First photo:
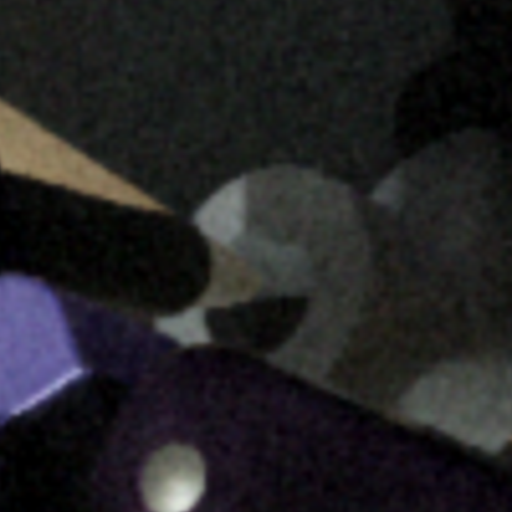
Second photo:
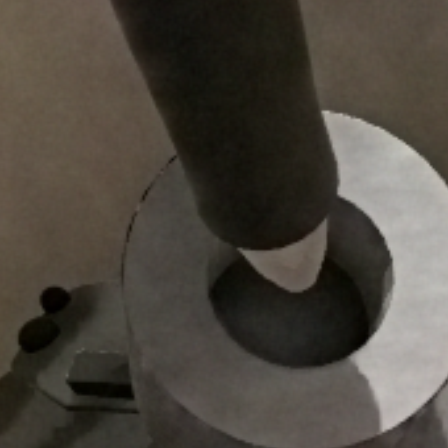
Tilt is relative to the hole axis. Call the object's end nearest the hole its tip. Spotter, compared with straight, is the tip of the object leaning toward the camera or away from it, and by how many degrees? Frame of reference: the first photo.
Away from the camera, 14°

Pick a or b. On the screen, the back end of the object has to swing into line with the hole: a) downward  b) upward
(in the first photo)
b

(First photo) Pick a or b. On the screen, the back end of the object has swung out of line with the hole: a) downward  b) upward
a

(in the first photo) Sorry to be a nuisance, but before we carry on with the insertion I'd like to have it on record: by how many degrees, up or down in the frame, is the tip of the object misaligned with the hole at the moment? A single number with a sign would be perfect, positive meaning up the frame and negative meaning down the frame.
+5°
